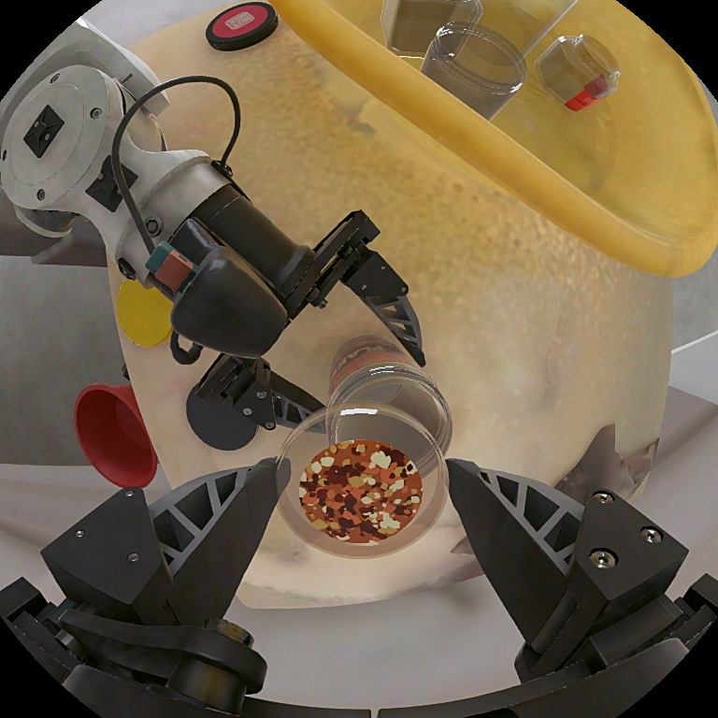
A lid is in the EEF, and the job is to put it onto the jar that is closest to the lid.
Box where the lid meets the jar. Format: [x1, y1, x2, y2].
[170, 300, 520, 650]
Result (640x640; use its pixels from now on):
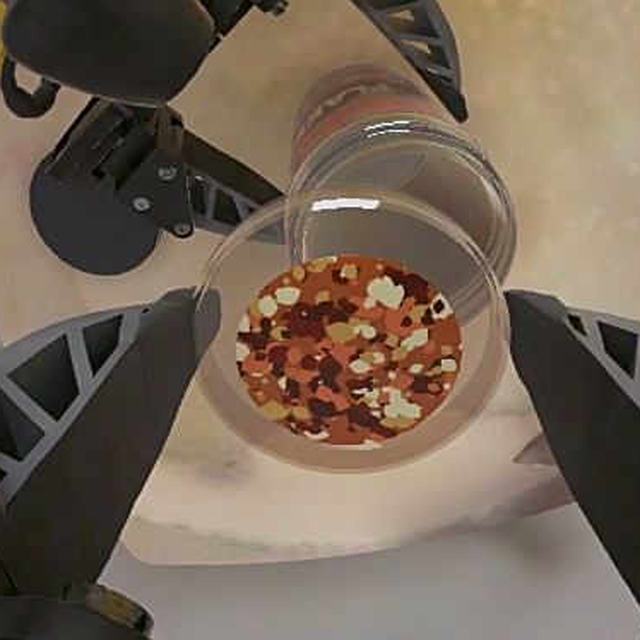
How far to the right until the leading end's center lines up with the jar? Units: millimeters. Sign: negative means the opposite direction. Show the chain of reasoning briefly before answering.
Leading end at (348, 330), jar at (409, 255)
Gap along the axis ≈ 24.9 mm
Pushed straight on, it lands at (341, 275)
Its miss has a component of 70.2 px to the left
Scale that way ≈ 3.98 px/mm
Offset = 70.2 / 3.98 = 17.6 mm
So: +17.6
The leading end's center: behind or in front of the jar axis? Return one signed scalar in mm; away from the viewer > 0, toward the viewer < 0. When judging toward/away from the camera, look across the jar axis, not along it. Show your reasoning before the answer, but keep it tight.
Leading end at (348, 330), jar at (409, 255)
Gap along the axis ≈ 24.9 mm
Pushed straight on, it lands at (341, 275)
Its miss has a component of 3.1 px away from the viewer
Scale that way ≈ 3.43 px/mm
Offset = 3.1 / 3.43 = 0.9 mm
So: +0.9
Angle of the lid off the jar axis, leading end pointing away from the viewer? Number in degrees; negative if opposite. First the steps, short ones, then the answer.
If it were straight, the lid would be seen about 35° from end-on
It's seen about 28° from end-on
Its rear end leans 35 - 28 = 7° toward the viewer, so its leading end points away from the viewer
So: +7
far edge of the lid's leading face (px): (379, 444)
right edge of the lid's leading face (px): (499, 294)
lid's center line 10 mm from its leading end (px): (349, 354)
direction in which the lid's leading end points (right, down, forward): [0.00, -0.09, 1.00]
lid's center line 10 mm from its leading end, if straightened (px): (352, 359)
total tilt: 8°
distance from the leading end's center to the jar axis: 17.6 mm
